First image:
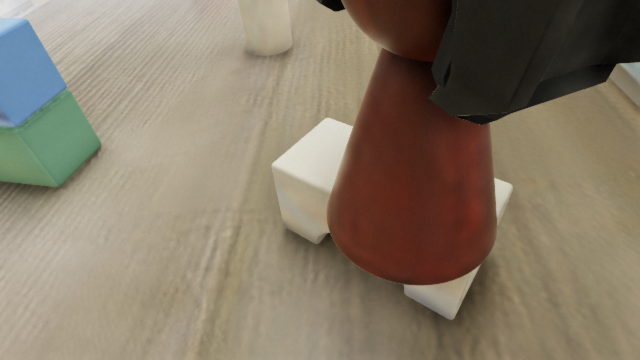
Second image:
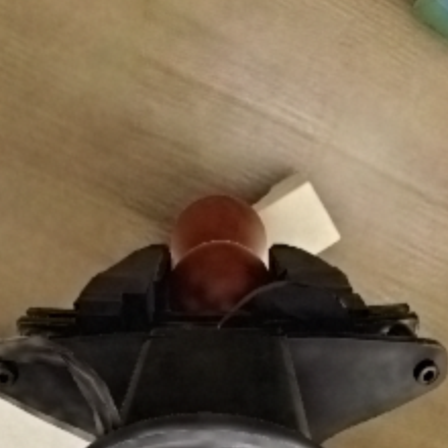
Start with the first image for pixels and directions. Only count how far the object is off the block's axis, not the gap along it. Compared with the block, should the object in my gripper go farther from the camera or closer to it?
It should go farther from the camera.
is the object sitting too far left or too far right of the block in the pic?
too far right
